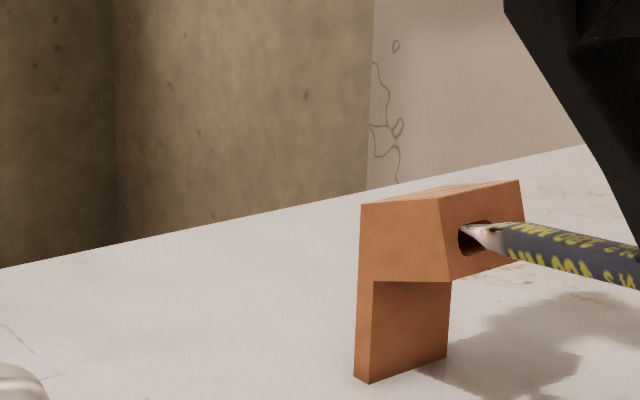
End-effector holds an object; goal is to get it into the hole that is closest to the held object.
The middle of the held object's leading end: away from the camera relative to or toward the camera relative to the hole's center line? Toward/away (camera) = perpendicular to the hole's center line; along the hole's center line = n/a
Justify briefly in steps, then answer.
Leading end at (466, 227), hole at (476, 238)
Gap along the axis ≈ 4.1 mm
Pushed straight in, it lands at (455, 227)
Its miss has a component of 20.5 px toward the camera
Scale that way ≈ 2.57 px/mm
Offset = 20.5 / 2.57 = 8.0 mm
=> toward

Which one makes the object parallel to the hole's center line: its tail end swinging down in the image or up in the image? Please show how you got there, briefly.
Leading end at (466, 227)
30 mm back along its center line: (552, 248)
If it were straight, that would be at (550, 223)
The difference has a component of 24.5 px down in the image
At about 3.98 px/mm, that's 24.5 / 3.98 = 6.2 mm
Its tail end leans asin(6.2 / 30) = 12° that way, so its leading end points up in the image
=> up

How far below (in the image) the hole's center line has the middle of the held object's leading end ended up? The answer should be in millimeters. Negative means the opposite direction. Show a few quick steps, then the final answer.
Leading end at (466, 227), hole at (476, 238)
Gap along the axis ≈ 4.1 mm
Pushed straight in, it lands at (455, 227)
Its miss has a component of 11.0 px up in the image
Scale that way ≈ 3.59 px/mm
Offset = 11.0 / 3.59 = 3.1 mm
=> -3.1

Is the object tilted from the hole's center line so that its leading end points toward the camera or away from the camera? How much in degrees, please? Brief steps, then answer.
If it were straight, the object would be seen about 45° from end-on
It's seen about 47° from end-on
Its tail end leans 47 - 45 = 2° away from the camera, so its leading end points toward the camera
=> toward, 2°
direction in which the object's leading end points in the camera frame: [-0.61, -0.15, 0.77]
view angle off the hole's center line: 45°
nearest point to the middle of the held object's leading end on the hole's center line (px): (487, 237)
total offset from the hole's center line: 8.5 mm
